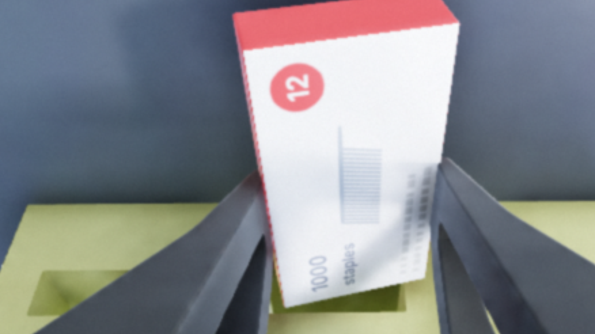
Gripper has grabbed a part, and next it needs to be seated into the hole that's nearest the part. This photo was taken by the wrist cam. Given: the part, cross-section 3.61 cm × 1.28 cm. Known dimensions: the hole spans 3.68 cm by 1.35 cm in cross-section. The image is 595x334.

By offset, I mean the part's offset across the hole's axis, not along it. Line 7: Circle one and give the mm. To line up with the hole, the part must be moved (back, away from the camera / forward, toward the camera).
Forward, toward the camera, 2.3 mm

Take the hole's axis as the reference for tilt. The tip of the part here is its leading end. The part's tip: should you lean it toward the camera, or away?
away

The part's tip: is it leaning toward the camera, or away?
toward

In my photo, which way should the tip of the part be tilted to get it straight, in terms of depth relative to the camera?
Away from the camera

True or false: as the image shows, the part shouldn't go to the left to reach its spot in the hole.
False

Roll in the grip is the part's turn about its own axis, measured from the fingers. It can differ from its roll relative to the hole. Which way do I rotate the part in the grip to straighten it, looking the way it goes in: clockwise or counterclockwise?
clockwise

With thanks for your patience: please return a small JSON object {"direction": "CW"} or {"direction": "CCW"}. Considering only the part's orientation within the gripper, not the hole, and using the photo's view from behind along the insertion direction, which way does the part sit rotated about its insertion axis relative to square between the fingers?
{"direction": "CCW"}

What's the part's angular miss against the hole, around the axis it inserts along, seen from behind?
14 degrees counterclockwise

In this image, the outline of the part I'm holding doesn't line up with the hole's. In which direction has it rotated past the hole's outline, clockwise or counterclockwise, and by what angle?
Counterclockwise, 14°.

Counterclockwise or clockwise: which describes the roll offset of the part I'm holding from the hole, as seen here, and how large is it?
Counterclockwise, 14°.
